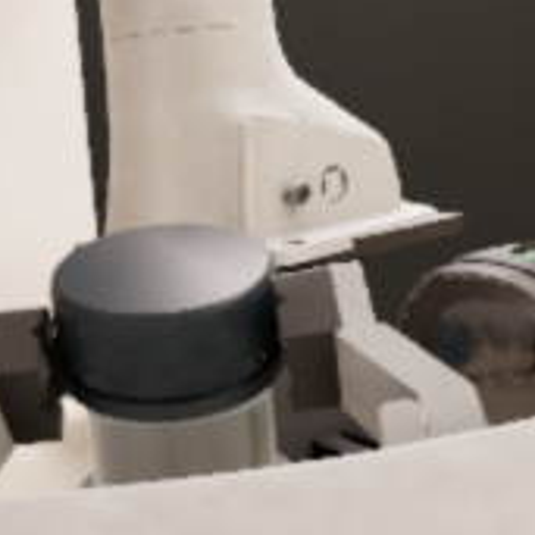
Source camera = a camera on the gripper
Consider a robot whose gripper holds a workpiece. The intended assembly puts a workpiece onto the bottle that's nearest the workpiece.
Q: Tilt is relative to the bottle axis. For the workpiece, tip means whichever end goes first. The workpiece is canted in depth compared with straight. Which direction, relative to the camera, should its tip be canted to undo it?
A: Toward the camera

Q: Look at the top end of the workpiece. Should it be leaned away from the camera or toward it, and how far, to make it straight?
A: Away from the camera, 15 degrees
